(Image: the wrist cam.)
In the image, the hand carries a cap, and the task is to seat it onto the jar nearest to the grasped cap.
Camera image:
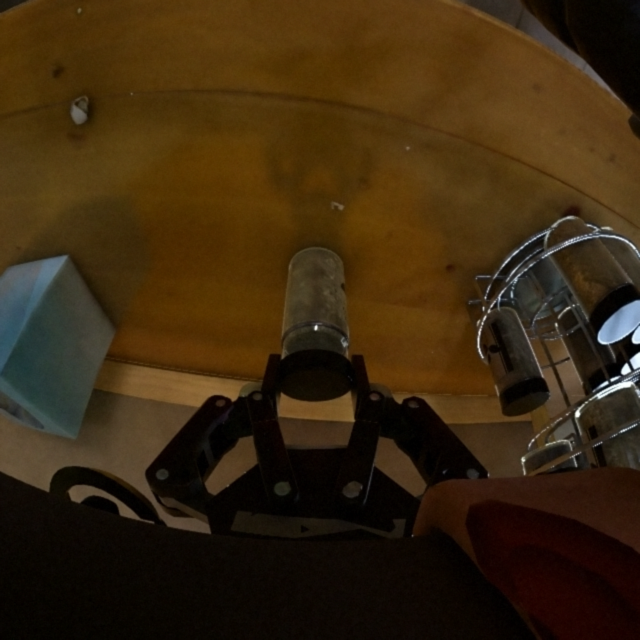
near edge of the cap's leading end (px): (315, 348)
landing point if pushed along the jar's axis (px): (315, 362)
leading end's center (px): (314, 368)
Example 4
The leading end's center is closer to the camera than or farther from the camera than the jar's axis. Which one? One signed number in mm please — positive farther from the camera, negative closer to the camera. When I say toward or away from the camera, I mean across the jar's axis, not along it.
2.4
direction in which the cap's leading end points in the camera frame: [-0.02, -0.79, 0.61]
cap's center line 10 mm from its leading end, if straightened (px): (314, 382)
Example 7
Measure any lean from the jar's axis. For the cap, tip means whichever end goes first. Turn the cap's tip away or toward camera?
away
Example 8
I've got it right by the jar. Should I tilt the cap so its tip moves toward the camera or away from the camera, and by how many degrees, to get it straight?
Tip away from the camera, 4°
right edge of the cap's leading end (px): (351, 368)
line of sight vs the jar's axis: 56 deg
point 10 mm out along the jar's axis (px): (314, 374)
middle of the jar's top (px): (315, 360)
